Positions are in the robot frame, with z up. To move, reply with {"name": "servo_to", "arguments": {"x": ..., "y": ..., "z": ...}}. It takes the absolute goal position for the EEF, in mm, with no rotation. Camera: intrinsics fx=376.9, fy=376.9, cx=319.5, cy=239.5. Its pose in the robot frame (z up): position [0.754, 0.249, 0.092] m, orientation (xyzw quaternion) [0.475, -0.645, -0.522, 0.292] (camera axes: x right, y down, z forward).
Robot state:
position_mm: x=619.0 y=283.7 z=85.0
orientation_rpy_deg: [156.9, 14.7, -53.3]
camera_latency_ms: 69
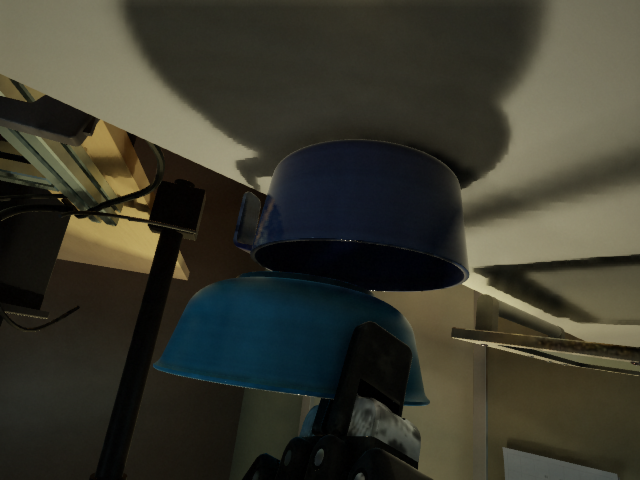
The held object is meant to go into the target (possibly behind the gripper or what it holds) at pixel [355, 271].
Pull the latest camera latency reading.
69 ms
